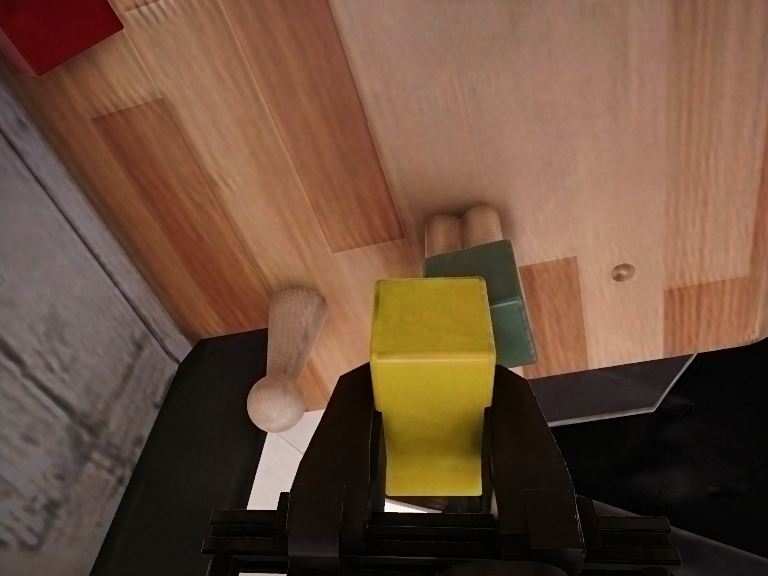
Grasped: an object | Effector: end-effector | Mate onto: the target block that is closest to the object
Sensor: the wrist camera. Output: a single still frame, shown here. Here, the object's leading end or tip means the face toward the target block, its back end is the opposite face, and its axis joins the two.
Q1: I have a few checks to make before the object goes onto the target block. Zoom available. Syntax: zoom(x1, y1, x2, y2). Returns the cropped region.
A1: zoom(180, 166, 590, 576)
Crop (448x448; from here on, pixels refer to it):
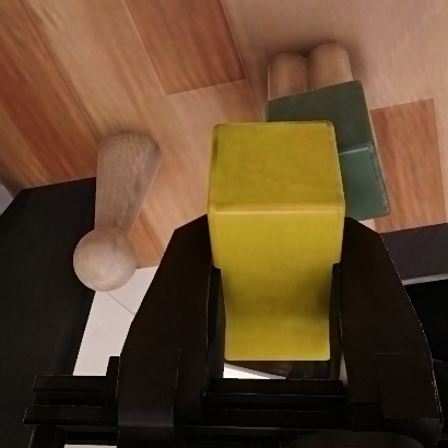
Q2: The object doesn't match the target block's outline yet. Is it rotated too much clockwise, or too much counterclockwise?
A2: It's rotated too much clockwise.
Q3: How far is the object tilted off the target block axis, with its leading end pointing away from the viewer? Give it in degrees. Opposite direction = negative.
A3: -1
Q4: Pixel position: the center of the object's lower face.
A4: [273, 205]
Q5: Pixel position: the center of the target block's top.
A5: [330, 193]
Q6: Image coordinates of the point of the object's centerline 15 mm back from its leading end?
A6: [275, 249]
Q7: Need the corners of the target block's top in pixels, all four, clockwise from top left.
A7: [263, 166], [375, 143], [393, 218], [290, 236]
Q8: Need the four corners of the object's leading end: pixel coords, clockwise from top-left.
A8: [212, 120], [333, 117], [323, 273], [226, 274]
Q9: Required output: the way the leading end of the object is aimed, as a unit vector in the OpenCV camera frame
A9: [0.03, -0.66, 0.75]
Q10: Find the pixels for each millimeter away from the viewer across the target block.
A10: 2.6
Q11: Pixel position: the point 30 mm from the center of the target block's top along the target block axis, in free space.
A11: [340, 285]
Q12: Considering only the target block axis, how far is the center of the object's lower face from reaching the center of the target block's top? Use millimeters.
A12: 3.4 mm
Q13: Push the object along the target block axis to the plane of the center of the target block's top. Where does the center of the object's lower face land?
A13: [273, 196]
